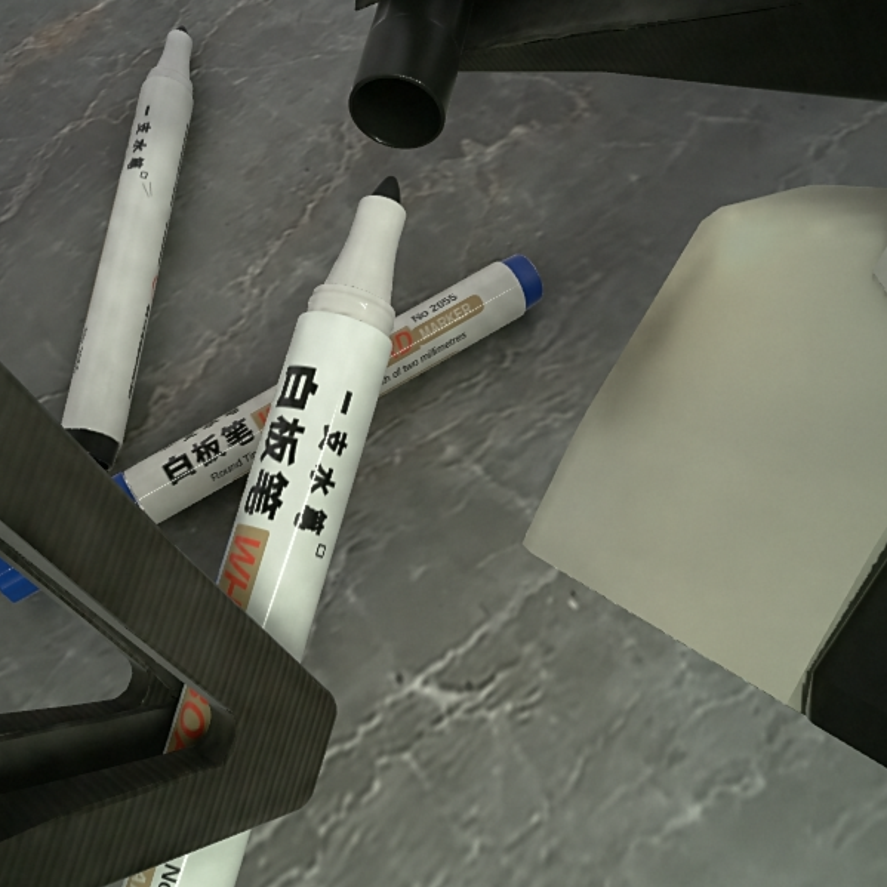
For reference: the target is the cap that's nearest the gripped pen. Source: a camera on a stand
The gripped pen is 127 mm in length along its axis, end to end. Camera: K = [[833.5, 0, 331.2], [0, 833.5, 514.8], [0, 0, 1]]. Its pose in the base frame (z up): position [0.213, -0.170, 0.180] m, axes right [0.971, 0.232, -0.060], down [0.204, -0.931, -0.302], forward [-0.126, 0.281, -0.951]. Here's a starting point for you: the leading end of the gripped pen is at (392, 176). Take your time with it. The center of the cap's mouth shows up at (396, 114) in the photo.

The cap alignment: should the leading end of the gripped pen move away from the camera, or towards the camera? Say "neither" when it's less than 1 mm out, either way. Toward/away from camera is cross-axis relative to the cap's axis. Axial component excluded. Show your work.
Leading end at (392, 176), cap at (396, 114)
Gap along the axis ≈ 8.3 mm
Pushed straight in, it lands at (405, 129)
Its miss has a component of 11.6 px away from the camera
Scale that way ≈ 5.03 px/mm
Offset = 11.6 / 5.03 = 2.3 mm
Answer: towards
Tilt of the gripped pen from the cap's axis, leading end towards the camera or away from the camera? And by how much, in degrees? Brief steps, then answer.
If it were straight, the gripped pen would be seen about 53° from end-on
It's seen about 62° from end-on
Its tail end leans 62 - 53 = 9° away from the camera, so its leading end points towards the camera
Answer: towards, 9 degrees
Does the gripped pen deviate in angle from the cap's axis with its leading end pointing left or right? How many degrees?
right, 2 degrees
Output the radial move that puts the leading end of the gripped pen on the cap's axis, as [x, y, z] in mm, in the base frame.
[-1.4, 0.0, 2.6]
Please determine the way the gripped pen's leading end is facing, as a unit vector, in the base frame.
[0.07, 0.98, 0.17]
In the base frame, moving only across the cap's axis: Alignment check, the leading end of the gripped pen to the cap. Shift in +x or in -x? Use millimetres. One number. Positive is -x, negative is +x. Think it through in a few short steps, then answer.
Move right ≈ -1.9 mm, along [0.98, -0.01, -0.18]
Move away from the camera ≈ -2.3 mm, along [-0.18, 0.02, -0.98]
x: -1.9 × 0.98 + -2.3 × -0.18 = -1.4 mm
Answer: 1.4
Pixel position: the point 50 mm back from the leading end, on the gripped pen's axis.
(291, 512)
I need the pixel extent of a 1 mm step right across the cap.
7.1
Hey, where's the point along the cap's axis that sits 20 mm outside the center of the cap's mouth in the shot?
(363, 233)
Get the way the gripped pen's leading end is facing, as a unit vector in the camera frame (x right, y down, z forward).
[0.28, -0.95, 0.10]
